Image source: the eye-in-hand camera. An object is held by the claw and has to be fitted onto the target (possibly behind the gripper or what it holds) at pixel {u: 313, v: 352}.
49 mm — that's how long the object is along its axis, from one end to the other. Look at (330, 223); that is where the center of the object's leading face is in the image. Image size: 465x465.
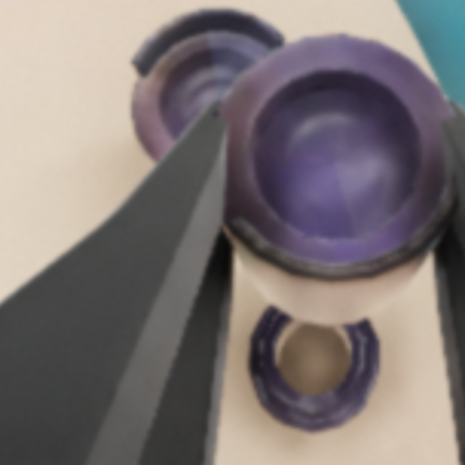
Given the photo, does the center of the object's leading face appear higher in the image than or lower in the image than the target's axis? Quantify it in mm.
Higher, 13.4 mm

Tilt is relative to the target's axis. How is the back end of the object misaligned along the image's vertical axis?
Tilted down

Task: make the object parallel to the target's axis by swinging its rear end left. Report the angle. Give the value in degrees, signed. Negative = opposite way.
0.4

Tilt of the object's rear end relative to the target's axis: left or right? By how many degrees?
Right, 0.4 degrees

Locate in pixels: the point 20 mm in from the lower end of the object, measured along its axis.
(332, 195)

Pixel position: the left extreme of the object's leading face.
(236, 223)

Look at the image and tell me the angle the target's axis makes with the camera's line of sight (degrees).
9.3 degrees

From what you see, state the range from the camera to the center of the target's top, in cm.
17.6 cm

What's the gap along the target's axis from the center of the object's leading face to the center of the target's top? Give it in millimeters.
Can't tell exactly from nearly end-on: roughly 23 to 42 mm. A side view would help.

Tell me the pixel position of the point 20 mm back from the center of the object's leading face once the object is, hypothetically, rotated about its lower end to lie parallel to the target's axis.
(331, 181)

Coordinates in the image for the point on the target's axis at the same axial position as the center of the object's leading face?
(311, 311)

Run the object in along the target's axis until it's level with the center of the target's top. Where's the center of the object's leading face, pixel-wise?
(329, 277)
